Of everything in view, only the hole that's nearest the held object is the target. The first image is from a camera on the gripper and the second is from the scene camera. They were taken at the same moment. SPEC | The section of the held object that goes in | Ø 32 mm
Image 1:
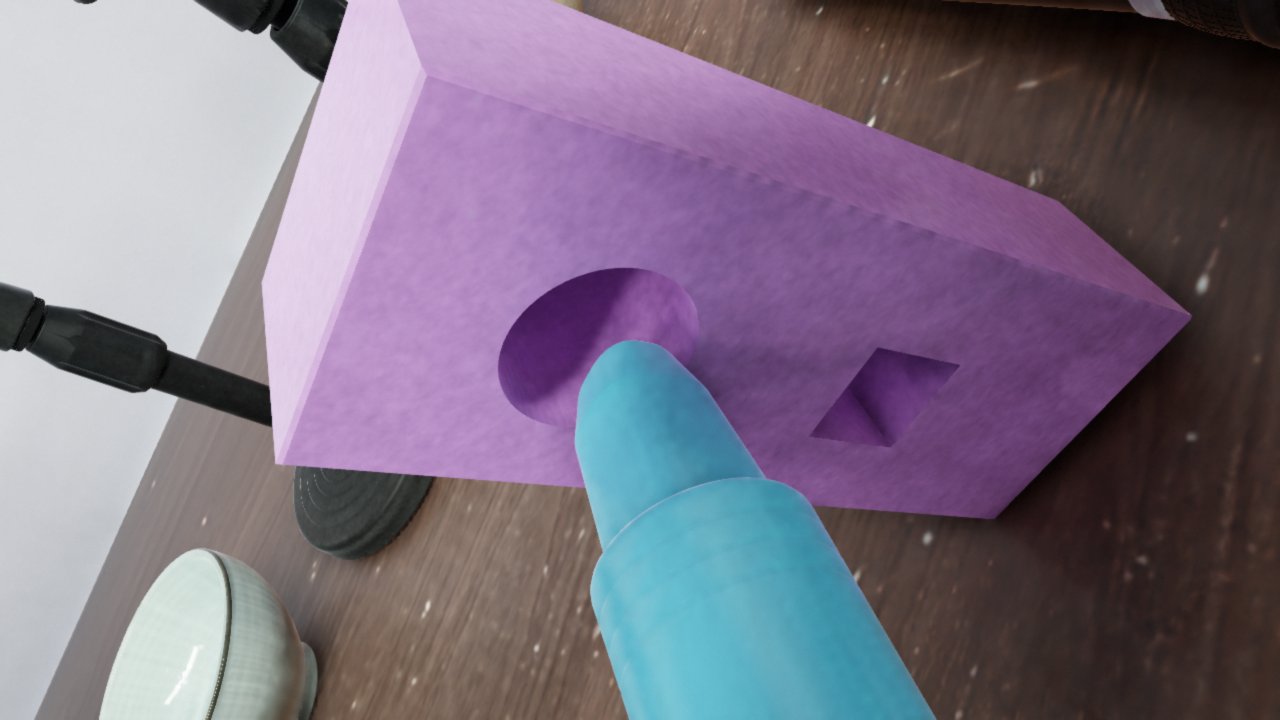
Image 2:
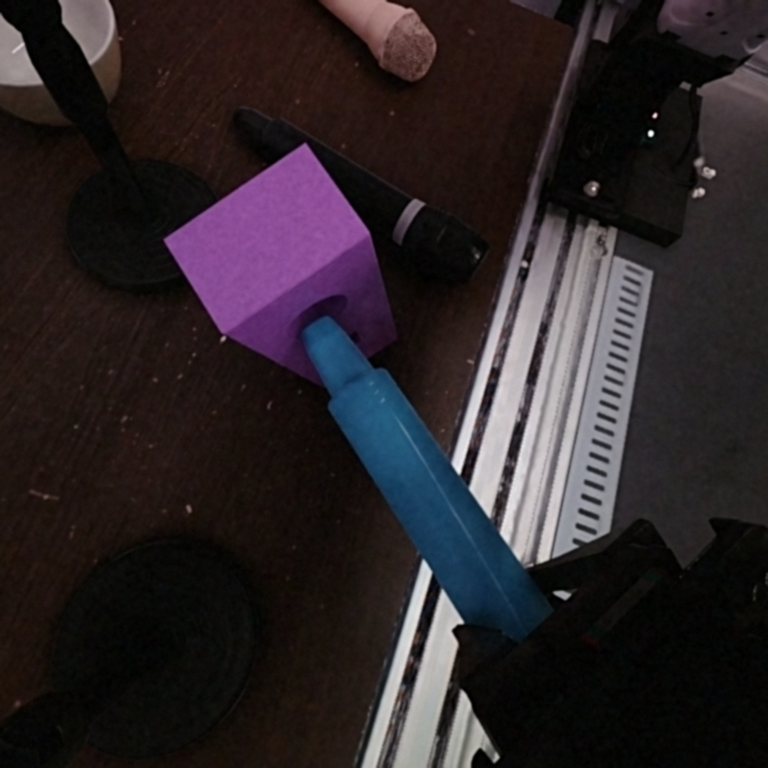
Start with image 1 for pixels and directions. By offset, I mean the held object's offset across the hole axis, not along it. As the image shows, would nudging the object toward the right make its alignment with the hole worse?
Yes
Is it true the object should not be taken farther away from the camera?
Yes
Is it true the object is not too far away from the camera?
No
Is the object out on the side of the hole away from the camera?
Yes
